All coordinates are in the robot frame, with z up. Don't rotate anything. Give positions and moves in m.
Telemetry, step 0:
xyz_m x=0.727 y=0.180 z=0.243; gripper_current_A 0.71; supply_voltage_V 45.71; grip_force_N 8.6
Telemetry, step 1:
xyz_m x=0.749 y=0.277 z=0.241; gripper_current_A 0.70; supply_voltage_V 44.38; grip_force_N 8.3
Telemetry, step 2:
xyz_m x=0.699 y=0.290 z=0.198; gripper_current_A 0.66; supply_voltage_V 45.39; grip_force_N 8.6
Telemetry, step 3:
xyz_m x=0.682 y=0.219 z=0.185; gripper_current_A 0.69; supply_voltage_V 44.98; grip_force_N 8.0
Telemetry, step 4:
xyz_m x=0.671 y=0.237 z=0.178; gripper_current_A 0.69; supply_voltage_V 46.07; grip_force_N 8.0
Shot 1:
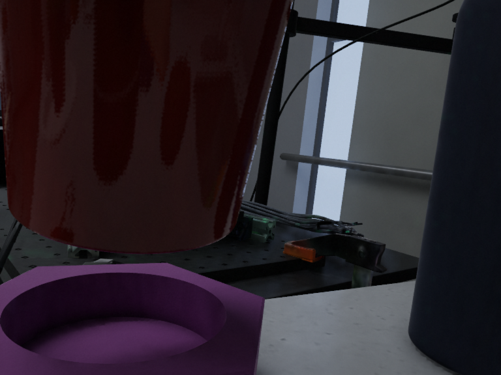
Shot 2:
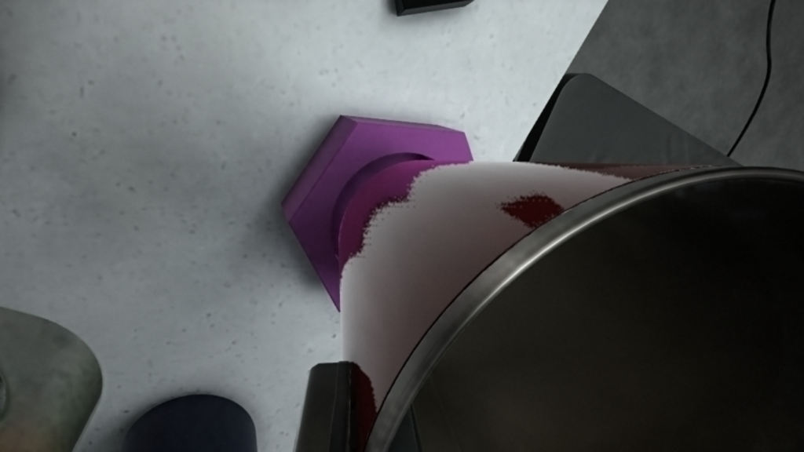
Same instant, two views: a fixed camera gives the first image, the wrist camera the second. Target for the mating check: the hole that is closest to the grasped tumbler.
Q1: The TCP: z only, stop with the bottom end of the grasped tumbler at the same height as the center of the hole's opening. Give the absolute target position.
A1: x=0.671 y=0.237 z=0.140

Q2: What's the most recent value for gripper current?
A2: 0.69 A

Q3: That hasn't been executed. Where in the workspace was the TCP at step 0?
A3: x=0.727 y=0.180 z=0.243
